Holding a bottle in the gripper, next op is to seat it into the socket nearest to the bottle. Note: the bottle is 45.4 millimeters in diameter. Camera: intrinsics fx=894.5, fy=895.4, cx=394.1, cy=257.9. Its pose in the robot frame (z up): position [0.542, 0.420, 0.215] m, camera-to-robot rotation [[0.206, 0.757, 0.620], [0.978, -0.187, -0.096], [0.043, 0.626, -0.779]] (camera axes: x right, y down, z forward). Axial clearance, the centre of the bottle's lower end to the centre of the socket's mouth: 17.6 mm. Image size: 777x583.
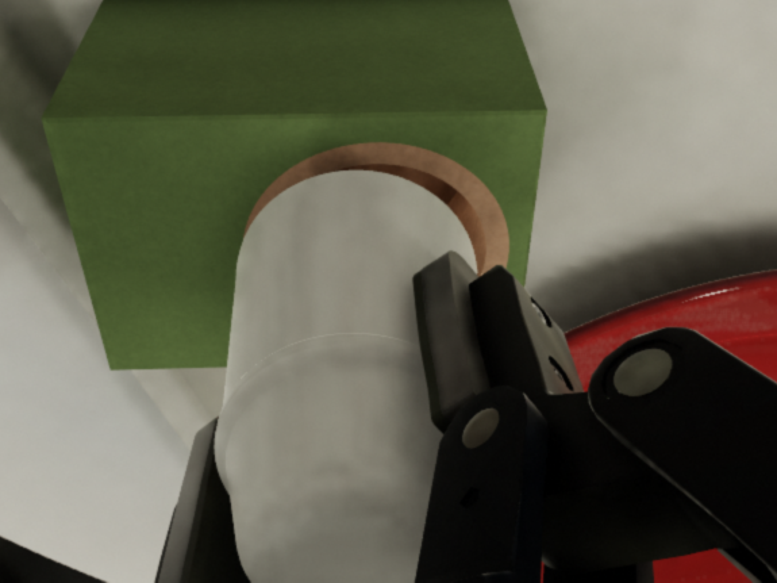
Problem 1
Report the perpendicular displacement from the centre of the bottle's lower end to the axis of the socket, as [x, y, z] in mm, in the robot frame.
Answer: [9.7, 2.1, 0.0]
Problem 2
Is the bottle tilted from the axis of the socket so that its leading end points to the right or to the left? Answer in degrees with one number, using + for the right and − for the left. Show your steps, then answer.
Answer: Leading end at (357, 277)
50 mm back along its center line: (353, 459)
If it were straight, that would be at (361, 496)
The difference has a component of 6.0 px to the left
At about 6.91 px/mm, that's 6.0 / 6.91 = 0.9 mm
Its tail end leans asin(0.9 / 50) = 1° that way, so its leading end points to the right
So: 1
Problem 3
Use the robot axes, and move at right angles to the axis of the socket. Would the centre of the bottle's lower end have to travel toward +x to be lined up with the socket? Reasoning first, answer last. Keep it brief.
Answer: Move to the right ≈ 4.0 mm, along [0.20, 0.98, 0.00]
Move away from the viewer ≈ 9.1 mm, along [0.98, -0.20, 0.00]
x: 4.0 × 0.2 + 9.1 × 0.98 = 9.7 mm
So: Yes
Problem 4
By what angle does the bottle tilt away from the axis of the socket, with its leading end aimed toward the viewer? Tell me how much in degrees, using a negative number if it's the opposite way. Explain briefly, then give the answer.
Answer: Leading end at (357, 277)
50 mm back along its center line: (353, 459)
If it were straight, that would be at (361, 496)
The difference has a component of 33.2 px toward the viewer
At about 4.33 px/mm, that's 33.2 / 4.33 = 7.7 mm
Its tail end leans asin(7.7 / 50) = 9° that way, so its leading end points away from the viewer
So: -9
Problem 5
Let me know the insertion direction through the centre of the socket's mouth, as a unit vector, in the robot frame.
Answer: [0.00, 0.00, -1.00]
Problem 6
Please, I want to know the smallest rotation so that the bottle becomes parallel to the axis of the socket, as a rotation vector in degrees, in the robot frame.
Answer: [1, 9, 0]
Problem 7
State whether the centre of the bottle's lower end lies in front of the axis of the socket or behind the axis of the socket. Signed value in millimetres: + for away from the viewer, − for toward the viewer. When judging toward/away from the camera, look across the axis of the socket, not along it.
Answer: -9.1
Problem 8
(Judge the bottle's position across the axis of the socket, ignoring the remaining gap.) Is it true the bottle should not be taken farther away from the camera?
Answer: No
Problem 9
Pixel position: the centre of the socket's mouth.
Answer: (376, 256)
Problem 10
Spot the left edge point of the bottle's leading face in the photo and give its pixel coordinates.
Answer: (238, 280)
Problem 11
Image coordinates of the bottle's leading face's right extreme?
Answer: (476, 275)
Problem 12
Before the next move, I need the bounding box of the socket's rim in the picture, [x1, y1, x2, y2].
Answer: [266, 164, 486, 336]
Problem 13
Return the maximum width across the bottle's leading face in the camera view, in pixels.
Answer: 238 px
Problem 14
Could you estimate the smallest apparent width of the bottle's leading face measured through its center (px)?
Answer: 204 px
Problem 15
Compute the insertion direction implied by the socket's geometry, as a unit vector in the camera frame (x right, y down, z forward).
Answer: [-0.04, -0.63, 0.78]
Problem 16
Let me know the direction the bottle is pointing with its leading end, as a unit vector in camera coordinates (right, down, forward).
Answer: [-0.02, -0.50, 0.87]
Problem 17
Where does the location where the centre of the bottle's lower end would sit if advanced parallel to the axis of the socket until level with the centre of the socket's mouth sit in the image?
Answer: (356, 223)
